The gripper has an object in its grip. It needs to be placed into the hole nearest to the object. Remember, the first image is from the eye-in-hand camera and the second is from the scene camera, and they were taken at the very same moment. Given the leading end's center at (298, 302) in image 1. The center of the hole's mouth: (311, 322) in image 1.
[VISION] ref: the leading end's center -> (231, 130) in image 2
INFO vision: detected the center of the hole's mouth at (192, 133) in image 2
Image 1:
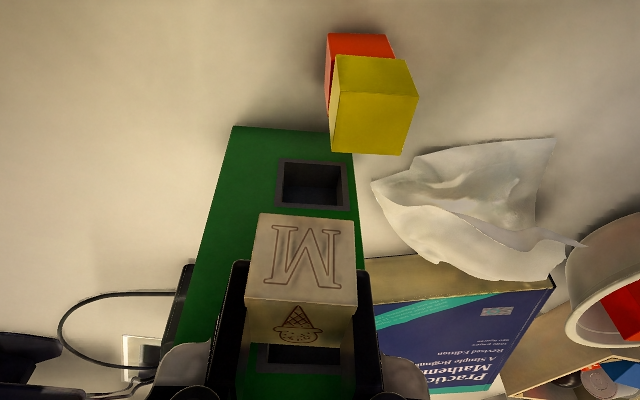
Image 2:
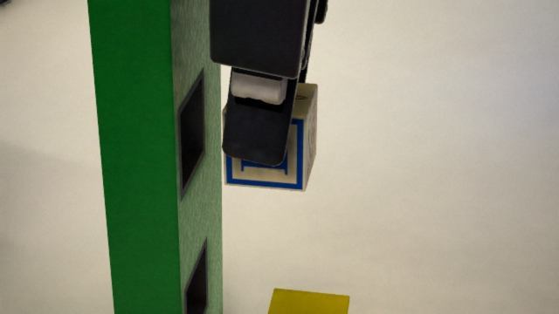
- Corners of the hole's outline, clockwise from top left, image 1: (273, 284), (349, 288), (355, 365), (265, 363)
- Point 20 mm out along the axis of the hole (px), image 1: (316, 295)
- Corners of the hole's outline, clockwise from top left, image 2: (201, 77), (203, 149), (182, 190), (180, 114)
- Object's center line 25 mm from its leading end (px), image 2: (299, 135)
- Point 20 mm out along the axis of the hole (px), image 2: (246, 138)
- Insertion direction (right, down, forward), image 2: [-0.99, -0.10, 0.13]
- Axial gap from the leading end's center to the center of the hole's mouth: 13.4 mm
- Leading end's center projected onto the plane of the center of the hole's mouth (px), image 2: (196, 127)
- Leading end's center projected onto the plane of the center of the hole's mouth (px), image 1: (296, 320)
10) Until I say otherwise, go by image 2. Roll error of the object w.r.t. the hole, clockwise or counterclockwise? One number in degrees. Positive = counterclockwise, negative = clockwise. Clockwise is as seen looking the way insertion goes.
-2
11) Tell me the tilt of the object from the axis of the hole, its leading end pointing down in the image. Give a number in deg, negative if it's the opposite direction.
1
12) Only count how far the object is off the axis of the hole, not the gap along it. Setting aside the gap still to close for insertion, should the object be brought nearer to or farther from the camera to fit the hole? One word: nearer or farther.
nearer
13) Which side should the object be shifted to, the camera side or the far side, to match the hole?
The camera side, 5.2 mm.
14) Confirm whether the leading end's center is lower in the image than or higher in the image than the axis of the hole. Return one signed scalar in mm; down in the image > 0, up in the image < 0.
-2.3
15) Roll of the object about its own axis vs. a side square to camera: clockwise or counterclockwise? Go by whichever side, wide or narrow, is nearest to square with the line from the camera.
Counterclockwise
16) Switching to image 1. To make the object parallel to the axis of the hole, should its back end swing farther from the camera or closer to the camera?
Farther
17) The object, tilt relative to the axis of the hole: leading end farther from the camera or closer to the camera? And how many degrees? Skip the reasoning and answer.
Farther, 2°
